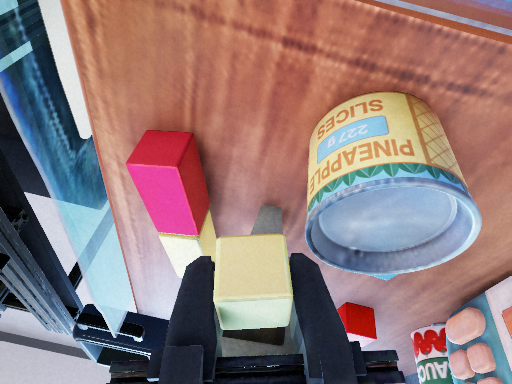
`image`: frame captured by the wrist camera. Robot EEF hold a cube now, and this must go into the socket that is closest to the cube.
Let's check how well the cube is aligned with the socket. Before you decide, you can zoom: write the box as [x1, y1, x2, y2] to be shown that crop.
[180, 224, 340, 384]
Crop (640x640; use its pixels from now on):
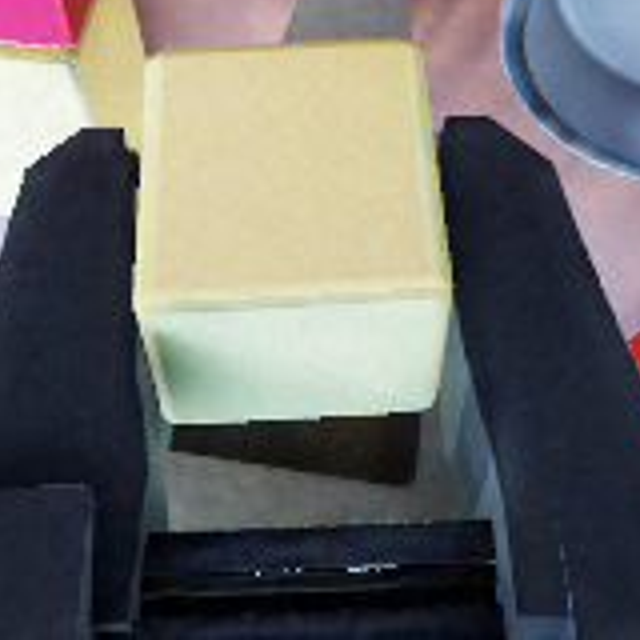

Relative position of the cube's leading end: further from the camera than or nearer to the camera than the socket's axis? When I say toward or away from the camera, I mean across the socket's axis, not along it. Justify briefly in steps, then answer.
Leading end at (294, 292), socket at (298, 333)
Gap along the axis ≈ 23.3 mm
Pushed straight in, it lands at (302, 368)
Its miss has a component of 34.9 px nearer to the camera
Scale that way ≈ 7.63 px/mm
Offset = 34.9 / 7.63 = 4.6 mm
Answer: nearer

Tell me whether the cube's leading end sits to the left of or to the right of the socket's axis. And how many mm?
0.1 mm right

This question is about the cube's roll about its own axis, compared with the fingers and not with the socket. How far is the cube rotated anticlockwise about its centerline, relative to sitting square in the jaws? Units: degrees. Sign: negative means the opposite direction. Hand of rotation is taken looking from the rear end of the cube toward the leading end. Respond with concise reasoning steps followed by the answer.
Across its leading end, its midline runs from (167, 298) to (420, 285)
Square in the fingers, that would run from (168, 297) to (421, 286)
So it's rolled about 1° anticlockwise
Answer: 1

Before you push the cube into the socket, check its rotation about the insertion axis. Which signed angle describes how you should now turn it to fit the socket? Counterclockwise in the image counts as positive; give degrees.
-12°

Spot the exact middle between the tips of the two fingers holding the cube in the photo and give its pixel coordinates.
(290, 174)

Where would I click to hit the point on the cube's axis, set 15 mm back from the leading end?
(290, 228)

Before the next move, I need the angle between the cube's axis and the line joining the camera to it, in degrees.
25

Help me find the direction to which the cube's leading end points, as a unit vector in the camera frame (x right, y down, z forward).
[0.02, 0.69, 0.72]
